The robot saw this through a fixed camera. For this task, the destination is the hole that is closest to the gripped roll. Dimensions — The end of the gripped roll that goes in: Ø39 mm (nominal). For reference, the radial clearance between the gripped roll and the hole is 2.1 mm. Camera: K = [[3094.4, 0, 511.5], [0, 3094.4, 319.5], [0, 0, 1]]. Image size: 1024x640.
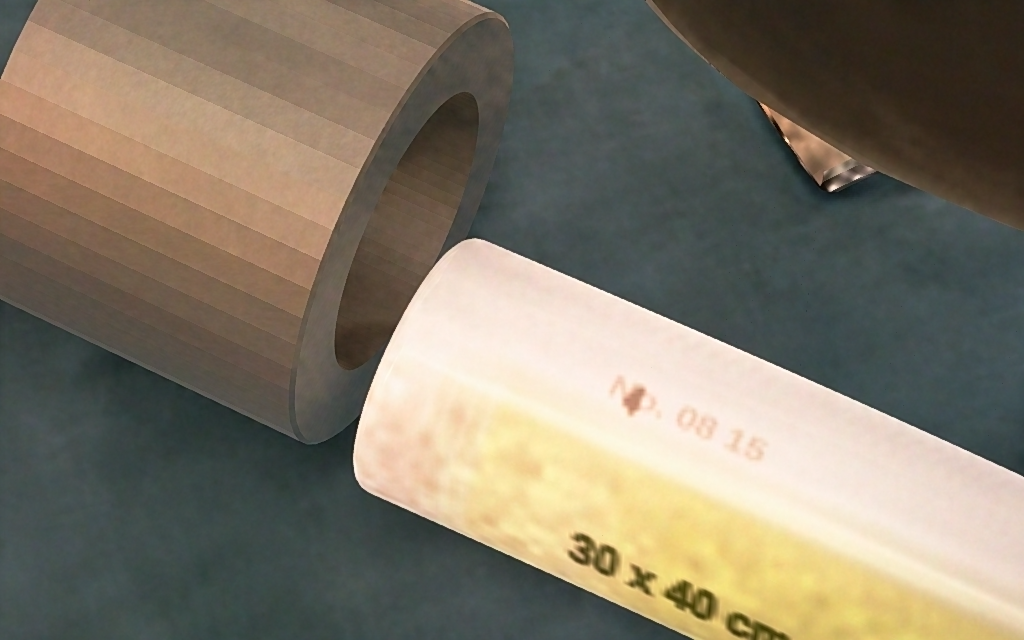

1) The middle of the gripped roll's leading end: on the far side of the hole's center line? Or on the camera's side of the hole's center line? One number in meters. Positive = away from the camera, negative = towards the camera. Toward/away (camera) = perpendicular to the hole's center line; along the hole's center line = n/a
-0.0084

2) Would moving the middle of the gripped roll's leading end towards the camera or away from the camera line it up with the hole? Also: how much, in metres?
Away, 0.0084 m

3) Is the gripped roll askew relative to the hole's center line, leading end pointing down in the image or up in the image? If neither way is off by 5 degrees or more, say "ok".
ok

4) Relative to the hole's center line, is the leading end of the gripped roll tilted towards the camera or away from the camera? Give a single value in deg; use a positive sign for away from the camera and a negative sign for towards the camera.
-1

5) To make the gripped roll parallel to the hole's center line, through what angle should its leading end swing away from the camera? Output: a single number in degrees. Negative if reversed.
1
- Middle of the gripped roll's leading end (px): (412, 359)
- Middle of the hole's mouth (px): (408, 231)
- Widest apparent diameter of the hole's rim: 303 px
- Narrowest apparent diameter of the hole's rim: 78 px
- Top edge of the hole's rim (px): (471, 93)
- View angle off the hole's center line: 75 degrees
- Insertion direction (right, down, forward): [-0.89, -0.41, 0.22]
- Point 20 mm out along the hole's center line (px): (533, 288)

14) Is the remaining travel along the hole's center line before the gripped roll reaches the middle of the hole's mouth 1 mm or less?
No
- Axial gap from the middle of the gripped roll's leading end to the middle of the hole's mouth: 0.0104 m
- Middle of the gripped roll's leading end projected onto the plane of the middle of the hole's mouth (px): (346, 329)
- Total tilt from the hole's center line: 1 degree
